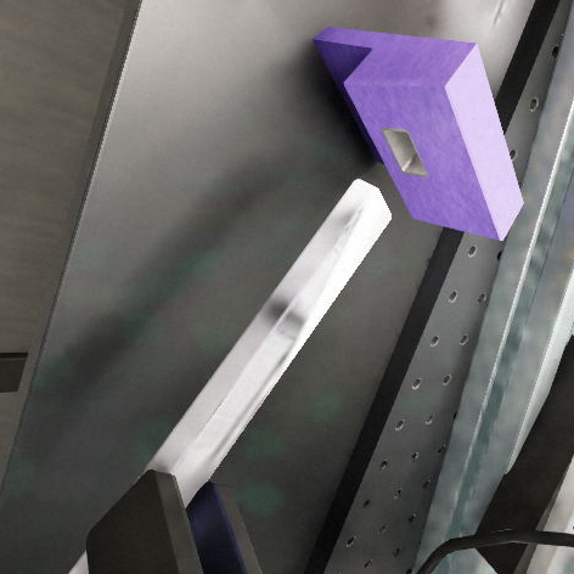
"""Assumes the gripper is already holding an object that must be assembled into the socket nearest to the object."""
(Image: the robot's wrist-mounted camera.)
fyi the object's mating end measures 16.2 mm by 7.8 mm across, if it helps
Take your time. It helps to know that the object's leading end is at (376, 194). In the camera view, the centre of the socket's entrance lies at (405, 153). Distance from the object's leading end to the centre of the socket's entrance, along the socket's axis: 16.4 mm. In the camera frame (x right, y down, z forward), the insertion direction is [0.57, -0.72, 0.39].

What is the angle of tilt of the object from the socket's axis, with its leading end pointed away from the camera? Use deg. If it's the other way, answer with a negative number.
-12
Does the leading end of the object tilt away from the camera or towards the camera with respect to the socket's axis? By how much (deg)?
Towards, 12°
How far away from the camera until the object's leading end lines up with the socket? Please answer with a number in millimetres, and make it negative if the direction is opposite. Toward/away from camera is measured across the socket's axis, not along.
-0.1
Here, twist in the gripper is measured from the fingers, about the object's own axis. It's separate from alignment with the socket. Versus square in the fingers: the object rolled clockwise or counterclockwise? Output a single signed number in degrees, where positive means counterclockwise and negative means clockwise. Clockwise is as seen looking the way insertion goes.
-10
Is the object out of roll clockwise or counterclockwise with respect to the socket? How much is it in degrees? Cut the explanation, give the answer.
Clockwise, 11°
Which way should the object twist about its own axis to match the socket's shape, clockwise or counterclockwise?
Counterclockwise
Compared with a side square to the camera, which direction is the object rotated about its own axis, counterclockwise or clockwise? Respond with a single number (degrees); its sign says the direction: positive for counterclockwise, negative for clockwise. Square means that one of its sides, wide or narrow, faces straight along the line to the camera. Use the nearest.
32
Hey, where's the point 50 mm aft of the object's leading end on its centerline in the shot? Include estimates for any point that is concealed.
(267, 347)
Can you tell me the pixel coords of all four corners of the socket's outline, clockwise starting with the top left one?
(382, 129), (407, 132), (427, 175), (402, 171)
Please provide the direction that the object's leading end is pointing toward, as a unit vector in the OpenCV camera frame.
[0.59, -0.79, 0.19]
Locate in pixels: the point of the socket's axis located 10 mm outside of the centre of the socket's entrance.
(387, 177)
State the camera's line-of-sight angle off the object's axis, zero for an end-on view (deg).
76°
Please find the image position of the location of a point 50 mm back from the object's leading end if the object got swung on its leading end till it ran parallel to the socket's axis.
(265, 347)
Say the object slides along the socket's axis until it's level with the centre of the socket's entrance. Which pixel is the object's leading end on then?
(406, 154)
